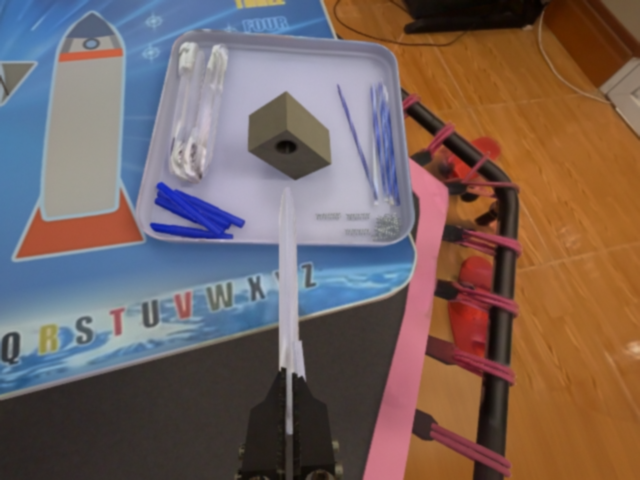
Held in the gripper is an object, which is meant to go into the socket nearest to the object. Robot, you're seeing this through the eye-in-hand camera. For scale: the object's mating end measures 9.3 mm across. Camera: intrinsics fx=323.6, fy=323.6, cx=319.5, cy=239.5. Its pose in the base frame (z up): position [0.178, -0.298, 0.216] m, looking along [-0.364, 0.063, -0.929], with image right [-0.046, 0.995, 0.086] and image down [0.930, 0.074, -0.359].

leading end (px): (287, 188)
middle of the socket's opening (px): (286, 147)
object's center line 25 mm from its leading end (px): (287, 227)
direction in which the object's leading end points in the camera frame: [-0.04, -0.94, 0.34]
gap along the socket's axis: 31.0 mm
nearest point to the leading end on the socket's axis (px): (287, 189)
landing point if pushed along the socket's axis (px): (286, 145)
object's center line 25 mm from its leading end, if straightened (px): (287, 226)
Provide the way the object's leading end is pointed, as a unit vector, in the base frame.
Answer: [-1.00, -0.09, 0.01]
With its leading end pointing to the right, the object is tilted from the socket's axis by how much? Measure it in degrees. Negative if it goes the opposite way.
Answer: 0
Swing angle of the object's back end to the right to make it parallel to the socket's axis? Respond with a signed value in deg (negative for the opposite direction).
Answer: 0
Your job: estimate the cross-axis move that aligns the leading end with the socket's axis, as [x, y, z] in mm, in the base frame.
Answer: [0.0, -0.1, -1.5]
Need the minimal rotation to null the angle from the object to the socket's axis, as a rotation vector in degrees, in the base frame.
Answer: [0, -1, 0]
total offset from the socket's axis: 1.5 mm
